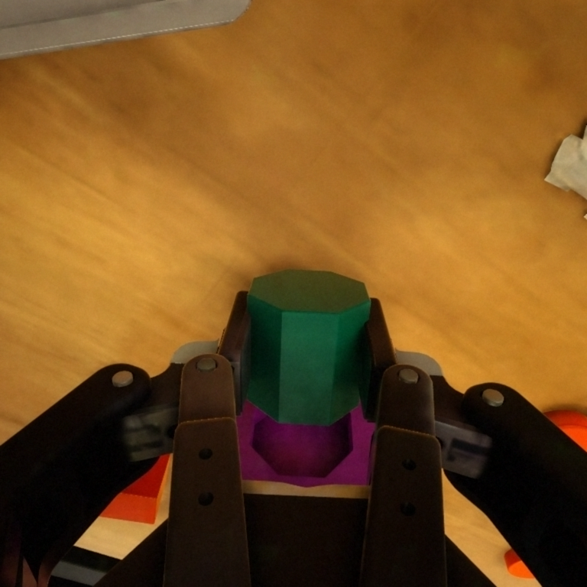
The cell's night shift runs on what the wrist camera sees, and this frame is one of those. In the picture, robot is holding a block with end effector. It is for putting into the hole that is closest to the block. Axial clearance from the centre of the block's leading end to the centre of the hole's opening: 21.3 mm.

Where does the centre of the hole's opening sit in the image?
[302, 428]
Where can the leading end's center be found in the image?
[303, 390]
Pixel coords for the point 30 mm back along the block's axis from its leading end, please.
[308, 311]
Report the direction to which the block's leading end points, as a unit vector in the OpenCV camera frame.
[-0.04, 0.93, 0.36]
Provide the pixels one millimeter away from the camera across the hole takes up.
2.3
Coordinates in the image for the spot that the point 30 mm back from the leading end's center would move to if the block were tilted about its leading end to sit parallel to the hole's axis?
[308, 326]
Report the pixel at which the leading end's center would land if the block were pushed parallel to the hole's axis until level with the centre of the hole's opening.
[301, 427]
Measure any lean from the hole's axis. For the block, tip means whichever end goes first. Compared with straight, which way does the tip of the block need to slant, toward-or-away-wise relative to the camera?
Away from the camera
